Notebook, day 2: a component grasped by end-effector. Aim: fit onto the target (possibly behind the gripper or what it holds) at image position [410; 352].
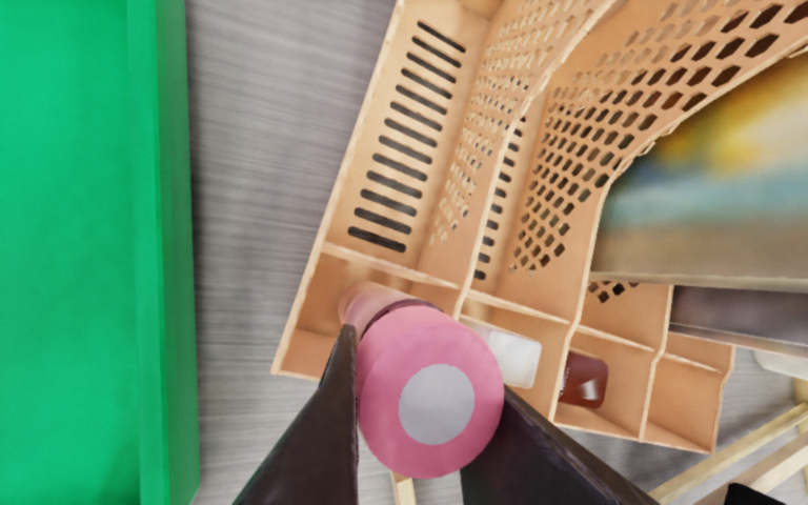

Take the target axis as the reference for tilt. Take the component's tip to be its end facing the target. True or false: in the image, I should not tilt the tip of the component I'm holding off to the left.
False
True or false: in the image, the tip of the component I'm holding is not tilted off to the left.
True
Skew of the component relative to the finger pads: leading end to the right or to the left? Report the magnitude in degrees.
0 degrees
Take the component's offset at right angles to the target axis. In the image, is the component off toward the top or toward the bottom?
Bottom
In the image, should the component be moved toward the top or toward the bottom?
Top
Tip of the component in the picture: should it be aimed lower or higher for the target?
lower
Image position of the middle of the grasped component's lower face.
[414, 367]
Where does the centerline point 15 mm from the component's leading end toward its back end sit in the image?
[426, 386]
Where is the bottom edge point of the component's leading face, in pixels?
[413, 428]
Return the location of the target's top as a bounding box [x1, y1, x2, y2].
[356, 298, 458, 406]
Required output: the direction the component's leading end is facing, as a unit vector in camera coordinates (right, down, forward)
[-0.22, 0.00, 0.98]
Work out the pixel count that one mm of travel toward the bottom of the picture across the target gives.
2.6
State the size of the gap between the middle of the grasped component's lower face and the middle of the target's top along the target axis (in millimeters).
7.8
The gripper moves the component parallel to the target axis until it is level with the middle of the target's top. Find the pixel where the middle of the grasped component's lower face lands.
[407, 359]
